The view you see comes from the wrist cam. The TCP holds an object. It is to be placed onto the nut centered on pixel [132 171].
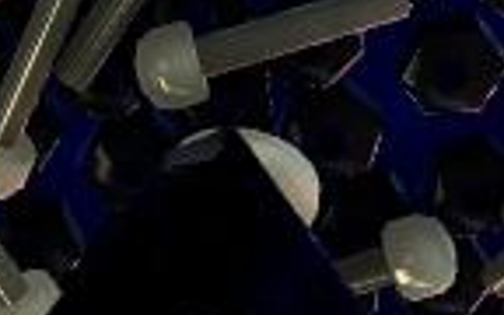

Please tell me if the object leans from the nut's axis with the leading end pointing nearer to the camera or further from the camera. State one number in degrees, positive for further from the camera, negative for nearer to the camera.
-13.9

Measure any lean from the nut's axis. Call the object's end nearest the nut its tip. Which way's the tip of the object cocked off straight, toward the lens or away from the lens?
Toward

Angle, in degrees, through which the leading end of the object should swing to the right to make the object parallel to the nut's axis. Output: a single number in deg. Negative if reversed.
-11.4

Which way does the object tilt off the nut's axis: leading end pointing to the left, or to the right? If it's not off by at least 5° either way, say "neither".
Right

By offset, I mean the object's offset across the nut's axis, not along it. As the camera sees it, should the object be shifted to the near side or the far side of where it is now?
the far side

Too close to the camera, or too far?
Too close.
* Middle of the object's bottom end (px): x=242, y=180
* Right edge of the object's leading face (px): x=319, y=188
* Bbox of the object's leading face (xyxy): [167, 127, 318, 230]
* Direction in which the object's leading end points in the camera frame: [0.19, -0.64, 0.74]
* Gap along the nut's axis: 4 mm
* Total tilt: 17.9°
